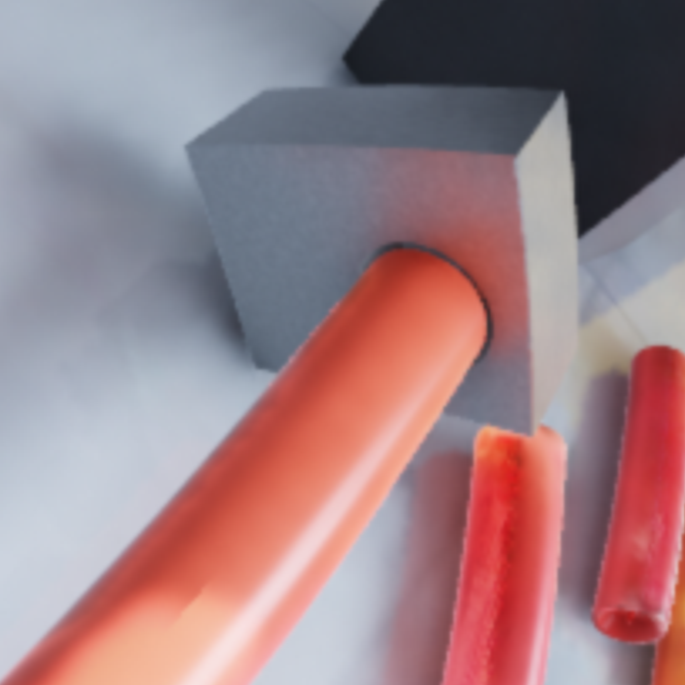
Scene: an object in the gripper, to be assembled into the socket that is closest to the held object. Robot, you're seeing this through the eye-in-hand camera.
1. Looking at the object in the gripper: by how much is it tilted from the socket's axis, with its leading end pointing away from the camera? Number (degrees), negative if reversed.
-1

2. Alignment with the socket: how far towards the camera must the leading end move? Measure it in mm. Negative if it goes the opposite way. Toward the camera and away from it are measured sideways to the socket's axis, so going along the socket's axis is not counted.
-2.0

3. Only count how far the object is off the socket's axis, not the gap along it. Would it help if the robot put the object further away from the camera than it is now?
Yes
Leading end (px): x=425, y=307
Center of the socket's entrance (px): x=422, y=310
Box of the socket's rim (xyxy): [356, 242, 492, 372]
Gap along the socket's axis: 0.5 mm
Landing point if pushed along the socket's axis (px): x=426, y=306
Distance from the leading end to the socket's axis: 2.0 mm
